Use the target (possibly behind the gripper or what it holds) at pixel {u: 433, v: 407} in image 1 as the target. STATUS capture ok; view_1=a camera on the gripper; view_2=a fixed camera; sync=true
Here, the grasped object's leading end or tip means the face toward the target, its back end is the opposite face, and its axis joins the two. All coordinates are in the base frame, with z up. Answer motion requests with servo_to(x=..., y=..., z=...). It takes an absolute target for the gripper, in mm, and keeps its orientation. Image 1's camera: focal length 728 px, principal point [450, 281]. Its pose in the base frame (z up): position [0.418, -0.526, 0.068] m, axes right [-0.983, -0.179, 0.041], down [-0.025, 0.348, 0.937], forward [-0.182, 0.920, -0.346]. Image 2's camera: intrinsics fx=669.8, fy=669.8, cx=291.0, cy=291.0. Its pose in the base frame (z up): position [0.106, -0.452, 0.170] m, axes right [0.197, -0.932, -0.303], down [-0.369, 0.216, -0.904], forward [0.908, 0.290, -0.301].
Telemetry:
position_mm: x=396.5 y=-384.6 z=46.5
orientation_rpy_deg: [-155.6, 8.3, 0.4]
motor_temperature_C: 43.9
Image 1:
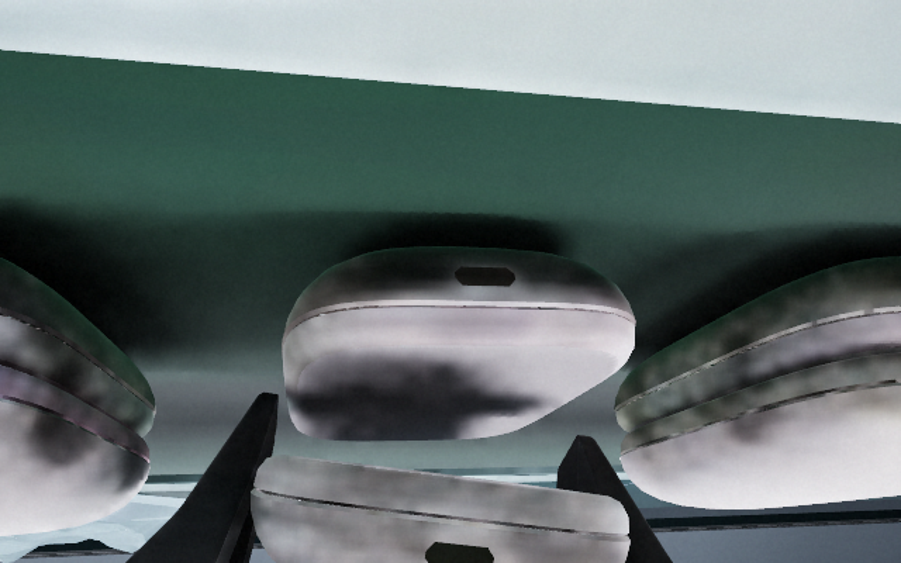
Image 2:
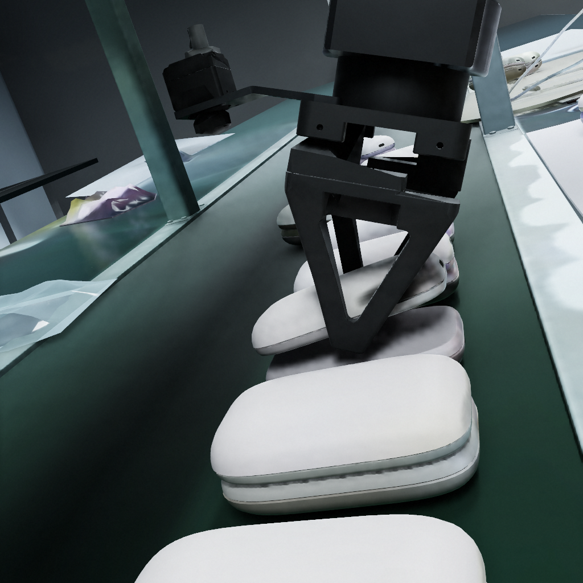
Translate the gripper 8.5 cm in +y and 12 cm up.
servo_to(x=396.5, y=-299.6, z=166.5)
